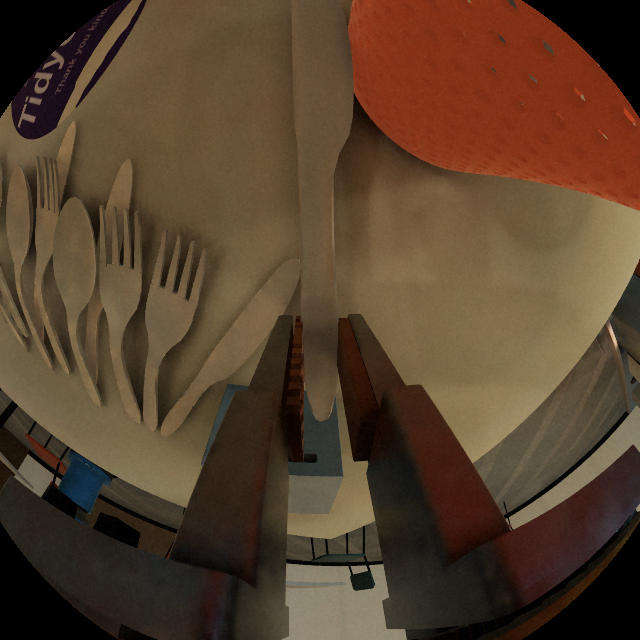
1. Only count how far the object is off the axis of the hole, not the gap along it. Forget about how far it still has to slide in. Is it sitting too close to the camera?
No

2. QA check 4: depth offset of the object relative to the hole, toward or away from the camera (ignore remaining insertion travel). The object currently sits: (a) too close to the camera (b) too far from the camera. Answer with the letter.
b

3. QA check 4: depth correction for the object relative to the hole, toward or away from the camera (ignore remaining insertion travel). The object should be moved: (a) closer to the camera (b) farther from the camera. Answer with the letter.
a

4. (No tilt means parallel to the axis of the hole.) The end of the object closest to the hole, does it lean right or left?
It leans right.

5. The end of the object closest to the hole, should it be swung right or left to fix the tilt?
It should be swung left.

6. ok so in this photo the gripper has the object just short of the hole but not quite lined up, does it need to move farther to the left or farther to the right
farther to the left

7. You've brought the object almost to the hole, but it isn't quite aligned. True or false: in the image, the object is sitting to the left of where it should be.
False

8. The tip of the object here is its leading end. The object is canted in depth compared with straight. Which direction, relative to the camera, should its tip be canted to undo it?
Away from the camera
